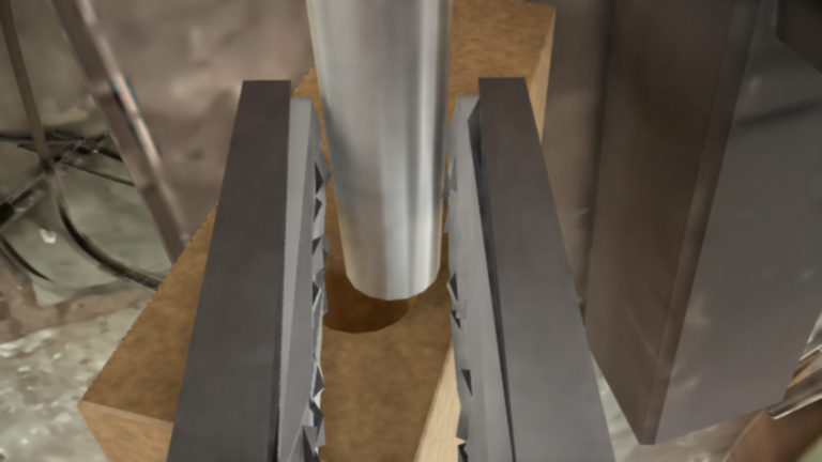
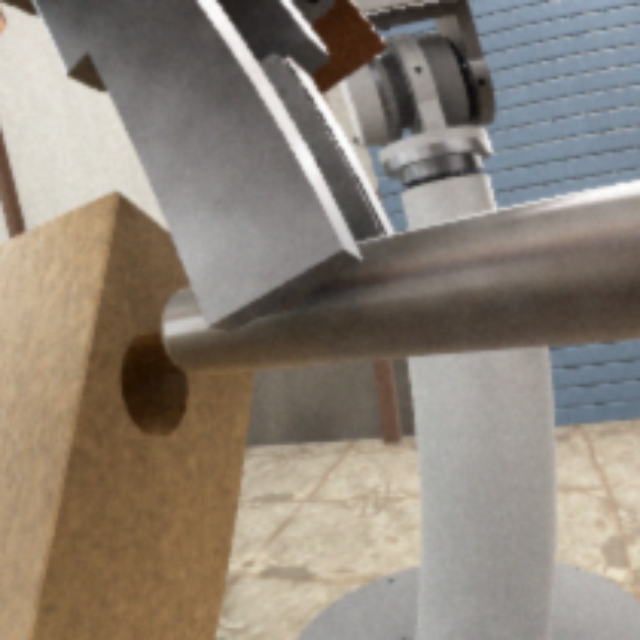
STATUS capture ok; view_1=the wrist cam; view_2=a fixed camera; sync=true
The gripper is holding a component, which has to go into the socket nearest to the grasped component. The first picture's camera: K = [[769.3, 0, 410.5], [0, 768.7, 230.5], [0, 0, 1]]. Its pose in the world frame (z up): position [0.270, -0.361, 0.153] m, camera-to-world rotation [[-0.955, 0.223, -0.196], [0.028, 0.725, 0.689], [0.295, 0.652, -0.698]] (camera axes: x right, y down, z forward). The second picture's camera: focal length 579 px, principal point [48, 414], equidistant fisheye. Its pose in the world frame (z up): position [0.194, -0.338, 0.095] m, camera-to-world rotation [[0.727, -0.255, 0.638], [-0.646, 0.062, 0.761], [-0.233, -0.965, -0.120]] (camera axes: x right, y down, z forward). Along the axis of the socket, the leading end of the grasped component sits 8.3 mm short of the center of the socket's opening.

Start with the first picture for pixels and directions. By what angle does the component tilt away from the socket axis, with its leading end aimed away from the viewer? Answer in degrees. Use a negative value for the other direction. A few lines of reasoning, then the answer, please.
Leading end at [393, 273]
30 mm back along its center line: [382, 51]
If it were straight, that would be at [378, 52]
The difference has a component of 0.3 px away from the viewer
At about 5.59 px/mm, that's 0.3 / 5.59 = 0.1 mm
Its tail end leans asin(0.1 / 30) = 0° that way
=> 0
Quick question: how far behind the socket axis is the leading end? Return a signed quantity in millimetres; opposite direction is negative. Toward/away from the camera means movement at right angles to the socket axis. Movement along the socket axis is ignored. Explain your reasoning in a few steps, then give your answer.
The first picture: leading end at [393, 273], socket at [360, 288]
The second picture: leading end at [181, 334], socket at [156, 384]
Let g be the gap along the axis, d the offset away from the first picture's camera, and s the offset to the right in the first picture
s ≈ 4.2 mm
In the first picture it looks 1.3 mm out along the axis: 0.68 g + 0.74 d - 0.02 s = 1.3
In the second picture it looks -5.9 mm across the axis (down is positive): 1.0 d - 0.06 s = -5.9
Solving: g = 8.2 mm, d = -5.6 mm
=> -5.6
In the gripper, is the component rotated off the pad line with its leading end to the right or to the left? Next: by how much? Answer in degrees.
2° right
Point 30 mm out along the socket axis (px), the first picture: [340, 96]
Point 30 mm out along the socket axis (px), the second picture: [357, 359]
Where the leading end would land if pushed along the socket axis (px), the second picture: [133, 343]
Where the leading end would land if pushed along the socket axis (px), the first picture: [395, 318]
